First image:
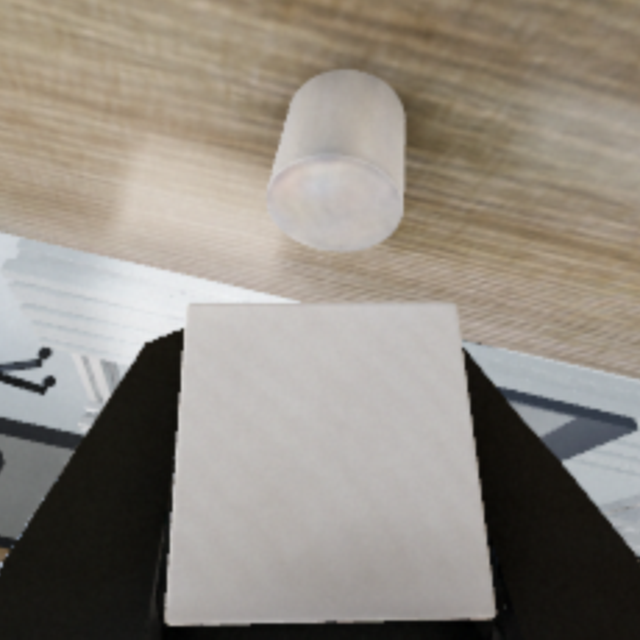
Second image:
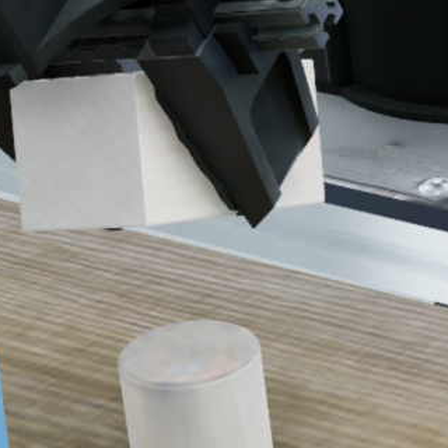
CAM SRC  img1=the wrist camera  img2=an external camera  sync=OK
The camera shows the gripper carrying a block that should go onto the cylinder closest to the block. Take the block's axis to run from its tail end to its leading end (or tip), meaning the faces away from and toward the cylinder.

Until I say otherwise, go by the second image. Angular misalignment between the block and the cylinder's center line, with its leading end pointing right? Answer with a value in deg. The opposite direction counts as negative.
-3.7

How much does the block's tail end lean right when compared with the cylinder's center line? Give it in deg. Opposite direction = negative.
3.7

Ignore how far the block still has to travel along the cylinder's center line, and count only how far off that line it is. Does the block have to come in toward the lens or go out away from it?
out

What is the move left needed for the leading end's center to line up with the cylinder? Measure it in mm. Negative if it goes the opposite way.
1.4

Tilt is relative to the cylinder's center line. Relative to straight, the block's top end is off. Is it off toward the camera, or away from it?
away

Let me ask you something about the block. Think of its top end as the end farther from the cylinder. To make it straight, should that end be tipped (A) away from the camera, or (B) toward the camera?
B
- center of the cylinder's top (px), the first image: (333, 209)
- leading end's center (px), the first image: (303, 338)
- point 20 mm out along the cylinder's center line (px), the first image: (322, 288)
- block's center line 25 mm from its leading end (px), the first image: (305, 504)
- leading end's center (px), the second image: (177, 216)
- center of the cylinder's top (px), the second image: (188, 352)
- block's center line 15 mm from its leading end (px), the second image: (171, 141)
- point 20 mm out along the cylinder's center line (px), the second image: (176, 263)
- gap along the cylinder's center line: 30.8 mm
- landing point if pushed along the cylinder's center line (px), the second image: (195, 354)
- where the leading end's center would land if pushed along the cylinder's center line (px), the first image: (324, 207)
